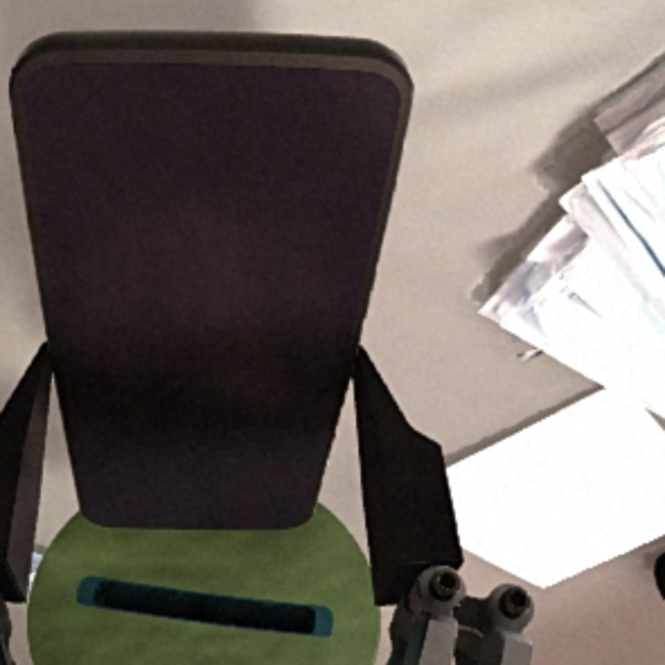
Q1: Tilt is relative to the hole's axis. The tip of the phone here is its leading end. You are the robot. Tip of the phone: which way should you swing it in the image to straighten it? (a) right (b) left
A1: a

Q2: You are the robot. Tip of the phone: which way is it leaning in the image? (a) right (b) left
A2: b

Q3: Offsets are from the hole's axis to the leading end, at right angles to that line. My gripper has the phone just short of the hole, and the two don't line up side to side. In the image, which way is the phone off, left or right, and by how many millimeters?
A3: Left, 2 mm

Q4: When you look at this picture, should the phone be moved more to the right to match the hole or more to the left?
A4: right

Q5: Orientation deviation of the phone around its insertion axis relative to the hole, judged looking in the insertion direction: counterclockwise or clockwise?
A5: counterclockwise

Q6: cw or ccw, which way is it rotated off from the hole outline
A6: ccw

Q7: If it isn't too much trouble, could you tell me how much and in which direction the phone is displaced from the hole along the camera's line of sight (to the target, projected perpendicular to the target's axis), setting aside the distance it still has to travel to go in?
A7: 20 mm away from the camera

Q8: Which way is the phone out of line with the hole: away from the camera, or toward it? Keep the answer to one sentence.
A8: It is out of line away from the camera.
